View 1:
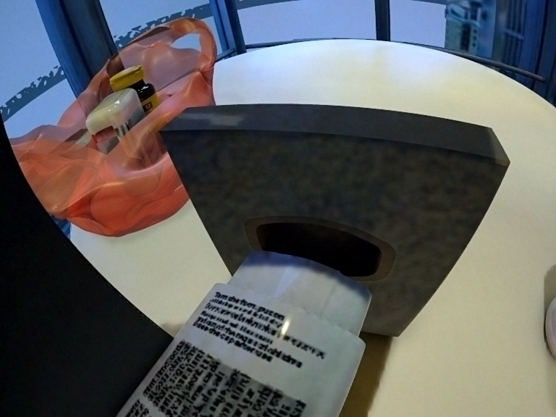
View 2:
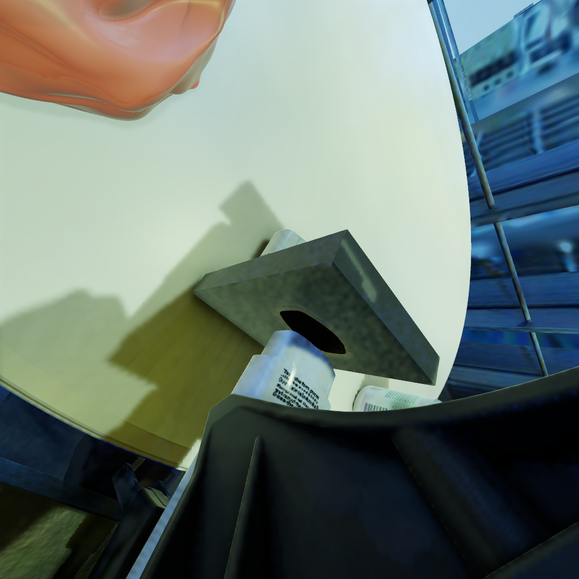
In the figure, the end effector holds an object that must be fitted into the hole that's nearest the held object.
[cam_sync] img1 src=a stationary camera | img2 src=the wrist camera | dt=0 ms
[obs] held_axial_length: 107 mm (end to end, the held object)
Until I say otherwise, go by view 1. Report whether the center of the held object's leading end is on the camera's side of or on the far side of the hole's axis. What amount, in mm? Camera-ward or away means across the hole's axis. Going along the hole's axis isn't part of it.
0.3 mm to the camera's side

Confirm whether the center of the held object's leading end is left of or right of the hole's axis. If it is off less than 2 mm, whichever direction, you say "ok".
ok

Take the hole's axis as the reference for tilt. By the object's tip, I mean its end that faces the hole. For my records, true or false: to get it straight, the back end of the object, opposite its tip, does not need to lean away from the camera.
False

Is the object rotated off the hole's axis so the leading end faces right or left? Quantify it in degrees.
8 deg right

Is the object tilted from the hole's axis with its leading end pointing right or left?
right
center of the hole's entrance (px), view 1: (316, 252)
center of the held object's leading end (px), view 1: (306, 284)
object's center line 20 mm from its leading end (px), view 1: (277, 339)
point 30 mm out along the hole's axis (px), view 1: (288, 337)
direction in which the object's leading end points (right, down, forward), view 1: [0.45, -0.61, 0.66]
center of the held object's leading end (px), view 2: (305, 355)
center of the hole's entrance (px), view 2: (313, 333)
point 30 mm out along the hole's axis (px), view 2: (290, 388)
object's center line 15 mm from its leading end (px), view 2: (293, 382)
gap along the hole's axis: 12.4 mm
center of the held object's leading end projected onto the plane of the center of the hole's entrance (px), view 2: (314, 333)
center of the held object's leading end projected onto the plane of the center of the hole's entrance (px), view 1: (317, 251)

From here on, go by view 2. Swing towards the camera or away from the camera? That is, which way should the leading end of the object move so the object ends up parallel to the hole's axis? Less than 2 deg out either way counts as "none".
towards

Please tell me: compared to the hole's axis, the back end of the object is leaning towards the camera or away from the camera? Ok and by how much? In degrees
9 deg towards
